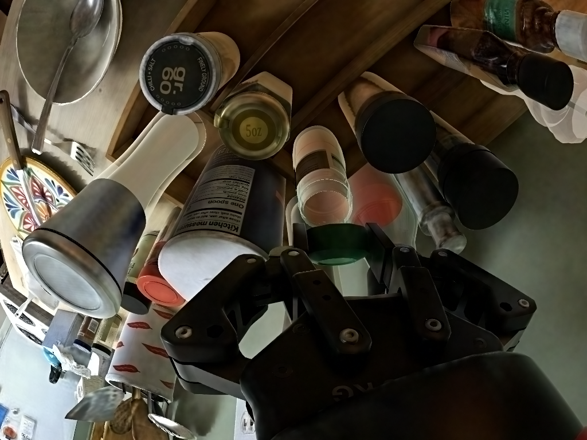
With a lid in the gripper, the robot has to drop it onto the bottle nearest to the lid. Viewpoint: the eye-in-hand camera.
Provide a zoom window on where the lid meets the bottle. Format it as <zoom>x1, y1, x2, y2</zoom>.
<zoom>250, 140, 400, 290</zoom>
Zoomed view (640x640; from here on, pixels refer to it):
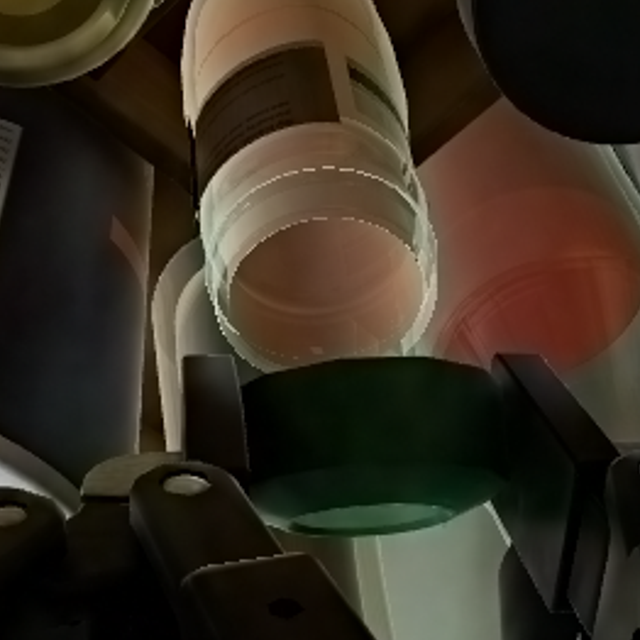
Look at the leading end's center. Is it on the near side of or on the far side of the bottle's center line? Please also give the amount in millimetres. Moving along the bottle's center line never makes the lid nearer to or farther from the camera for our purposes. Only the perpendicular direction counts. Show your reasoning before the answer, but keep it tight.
Leading end at [360, 401], bottle at [327, 302]
Gap along the axis ≈ 19.3 mm
Pushed straight on, it lands at [347, 316]
Its miss has a component of 17.0 px to the far side
Scale that way ≈ 5.0 px/mm
Offset = 17.0 / 5.0 = 3.4 mm
=> Far side, 3.4 mm
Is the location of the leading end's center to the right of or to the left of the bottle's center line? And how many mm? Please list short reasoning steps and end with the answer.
Leading end at [360, 401], bottle at [327, 302]
Gap along the axis ≈ 19.3 mm
Pushed straight on, it lands at [347, 316]
Its miss has a component of 17.5 px right
Scale that way ≈ 6.42 px/mm
Offset = 17.5 / 6.42 = 2.7 mm
=> Right, 2.7 mm
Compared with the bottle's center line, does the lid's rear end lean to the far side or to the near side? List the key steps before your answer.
If it were straight, the lid would be seen about 44° from end-on
It's seen about 74° from end-on
Its rear end leans 74 - 44 = 30° to the far side, so its leading end points to the near side
=> Far side
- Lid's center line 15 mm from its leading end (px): [367, 504]
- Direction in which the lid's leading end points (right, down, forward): [-0.03, -0.94, 0.34]
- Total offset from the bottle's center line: 4.4 mm
